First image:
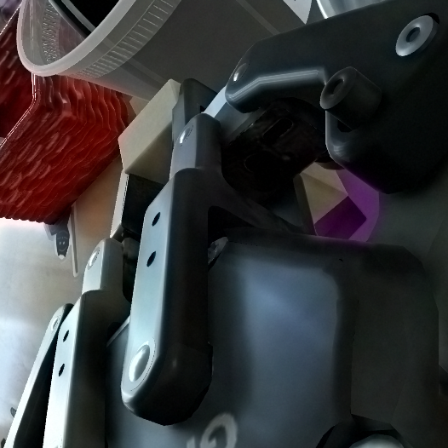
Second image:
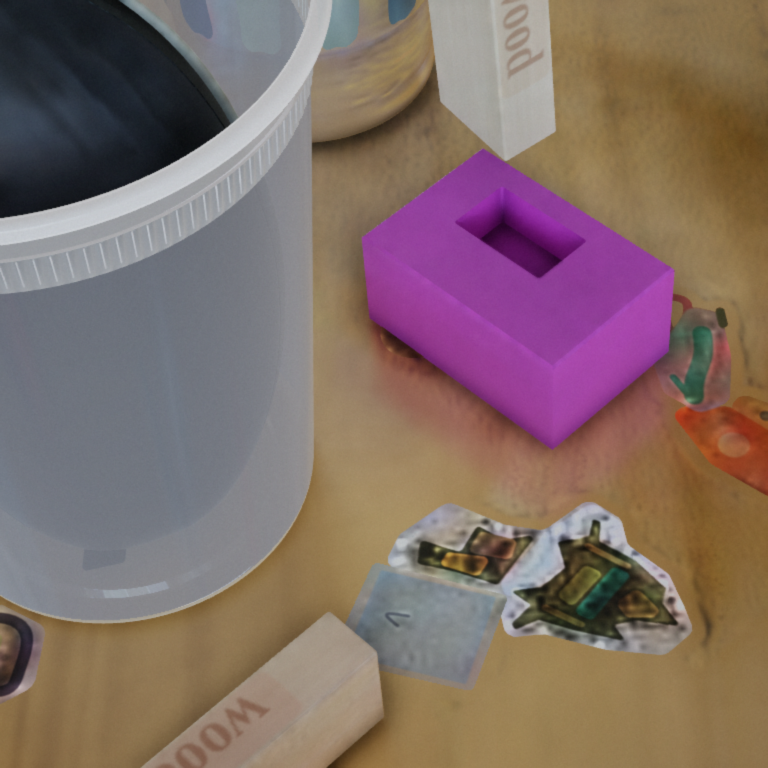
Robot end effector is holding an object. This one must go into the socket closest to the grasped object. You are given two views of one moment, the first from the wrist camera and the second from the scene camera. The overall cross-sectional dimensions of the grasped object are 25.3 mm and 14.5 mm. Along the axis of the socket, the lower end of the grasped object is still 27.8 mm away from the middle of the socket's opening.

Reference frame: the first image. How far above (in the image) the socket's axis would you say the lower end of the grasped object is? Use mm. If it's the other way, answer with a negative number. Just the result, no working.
7.3

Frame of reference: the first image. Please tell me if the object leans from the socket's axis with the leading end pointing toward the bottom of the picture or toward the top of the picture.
Down

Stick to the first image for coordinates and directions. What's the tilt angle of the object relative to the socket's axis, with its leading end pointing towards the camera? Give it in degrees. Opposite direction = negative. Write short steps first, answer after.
Leading end at (315, 202)
50 mm back along its center line: (215, 156)
If it were straight, that would be at (220, 163)
The difference has a component of 7.9 px further from the camera
At about 2.28 px/mm, that's 7.9 / 2.28 = 3.5 mm
Its tail end leans asin(3.5 / 50) = 4° that way, so its leading end points nearer to the camera
Answer: 4

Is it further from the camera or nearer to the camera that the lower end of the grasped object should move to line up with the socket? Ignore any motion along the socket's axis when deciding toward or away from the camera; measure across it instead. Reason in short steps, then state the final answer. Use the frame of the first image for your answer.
The first image: leading end at (315, 202), socket at (333, 229)
The second image: leading end at (497, 116), socket at (520, 231)
Let g be the gap along the axis, d the offset away from the first image's camera, and s the offset downward in the first image
s ≈ -7.3 mm
In the first image it looks 9.3 mm out along the axis: 0.56 g + 0.83 d + 0.02 s = 9.3
In the second image it looks 26.0 mm out along the axis: 0.7 g - 0.68 d - 0.21 s = 26.0
Solving: g = 27.8 mm, d = -7.4 mm
Answer: Further

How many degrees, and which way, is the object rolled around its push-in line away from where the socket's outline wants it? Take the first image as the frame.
10° clockwise.

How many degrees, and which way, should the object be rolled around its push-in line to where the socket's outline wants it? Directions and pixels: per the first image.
10° counterclockwise.
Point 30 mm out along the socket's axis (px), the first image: (290, 214)
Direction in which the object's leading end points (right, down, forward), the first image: [0.71, 0.33, 0.63]
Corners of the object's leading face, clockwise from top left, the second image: (439, 102), (489, 72), (557, 132), (505, 163)
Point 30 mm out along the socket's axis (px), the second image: (518, 136)
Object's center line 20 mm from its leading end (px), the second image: (491, 52)
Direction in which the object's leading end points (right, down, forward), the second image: [0.11, 0.60, 0.79]
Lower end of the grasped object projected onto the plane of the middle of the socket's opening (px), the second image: (499, 204)
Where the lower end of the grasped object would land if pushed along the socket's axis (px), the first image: (353, 217)

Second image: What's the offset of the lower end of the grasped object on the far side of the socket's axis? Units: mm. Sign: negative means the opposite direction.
9.1
